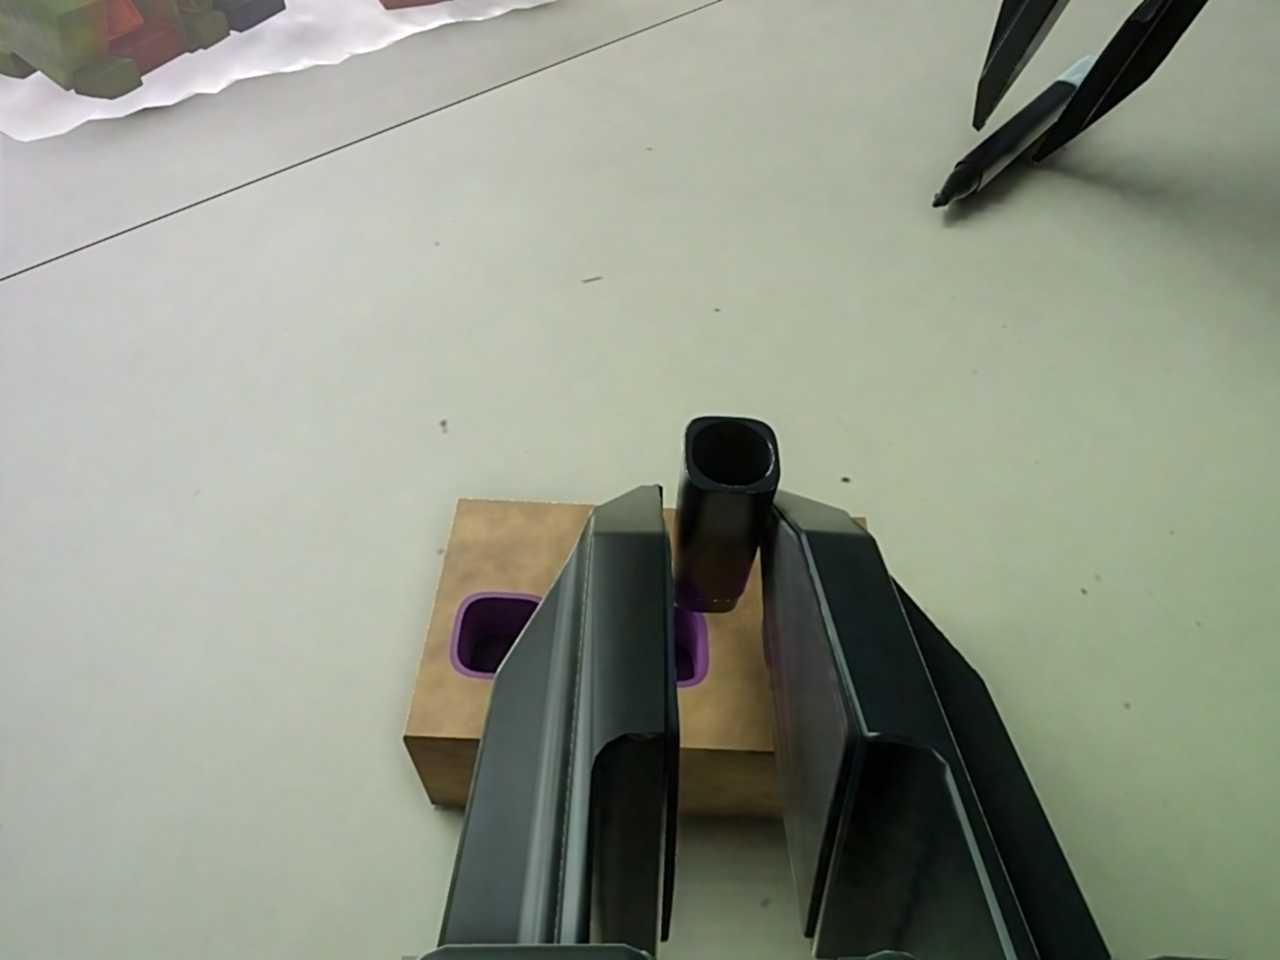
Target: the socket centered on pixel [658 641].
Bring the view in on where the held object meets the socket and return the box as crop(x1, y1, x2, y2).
crop(430, 320, 880, 770)
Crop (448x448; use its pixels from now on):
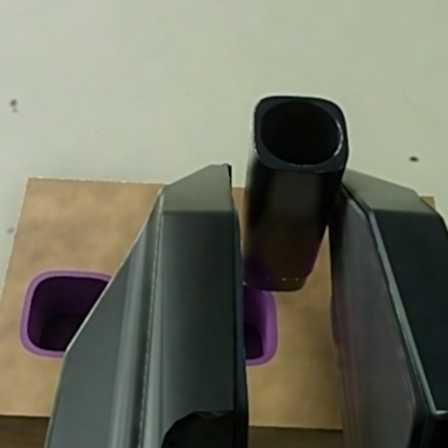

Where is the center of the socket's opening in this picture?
[227, 319]

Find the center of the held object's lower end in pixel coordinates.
[273, 263]

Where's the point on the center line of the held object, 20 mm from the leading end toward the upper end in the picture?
[288, 192]

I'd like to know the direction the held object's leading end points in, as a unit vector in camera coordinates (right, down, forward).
[-0.03, 0.56, 0.83]

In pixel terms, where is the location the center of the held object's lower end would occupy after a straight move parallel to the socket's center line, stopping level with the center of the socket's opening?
[268, 291]

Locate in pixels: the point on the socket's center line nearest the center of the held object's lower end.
[230, 292]

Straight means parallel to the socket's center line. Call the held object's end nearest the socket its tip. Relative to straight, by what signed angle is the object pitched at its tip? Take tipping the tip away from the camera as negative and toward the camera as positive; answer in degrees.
-7°

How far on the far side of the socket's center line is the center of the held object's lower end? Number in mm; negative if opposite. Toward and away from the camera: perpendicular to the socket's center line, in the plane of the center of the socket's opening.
6.1

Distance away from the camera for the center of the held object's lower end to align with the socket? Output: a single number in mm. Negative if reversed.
-6.1
